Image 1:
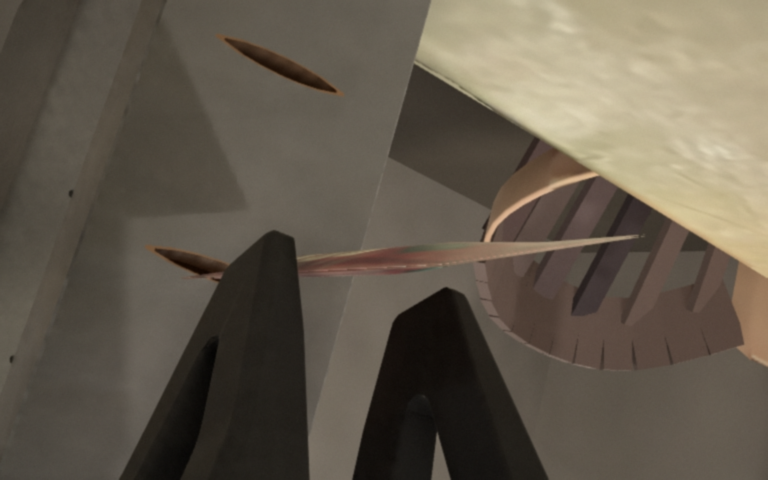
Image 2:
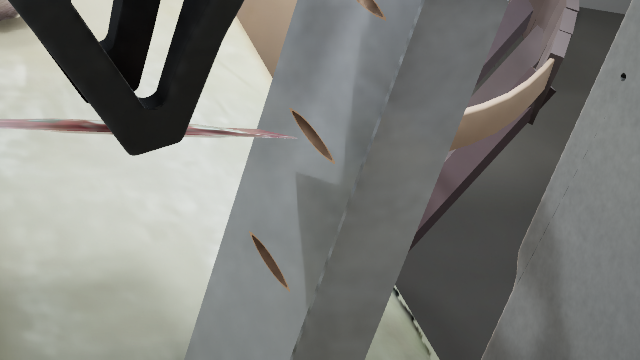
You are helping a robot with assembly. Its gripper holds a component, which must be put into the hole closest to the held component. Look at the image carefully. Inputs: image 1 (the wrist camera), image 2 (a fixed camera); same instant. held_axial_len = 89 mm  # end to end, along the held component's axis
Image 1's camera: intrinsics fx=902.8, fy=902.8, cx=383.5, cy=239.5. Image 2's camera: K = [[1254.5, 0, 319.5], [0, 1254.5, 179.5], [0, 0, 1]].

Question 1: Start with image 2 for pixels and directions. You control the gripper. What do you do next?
It's lined up and straight, so guide it straight in.
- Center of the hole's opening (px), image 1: [217, 271]
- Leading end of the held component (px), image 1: [238, 270]
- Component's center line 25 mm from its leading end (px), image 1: [293, 266]
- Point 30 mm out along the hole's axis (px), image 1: [279, 265]
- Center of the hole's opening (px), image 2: [311, 135]
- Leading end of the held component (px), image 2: [278, 133]
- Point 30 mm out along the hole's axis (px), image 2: [216, 132]
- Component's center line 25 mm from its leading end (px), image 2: [197, 130]
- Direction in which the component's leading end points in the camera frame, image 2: [0.85, 0.01, 0.53]
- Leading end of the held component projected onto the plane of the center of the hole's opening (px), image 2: [311, 134]
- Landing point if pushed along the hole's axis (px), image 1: [218, 272]
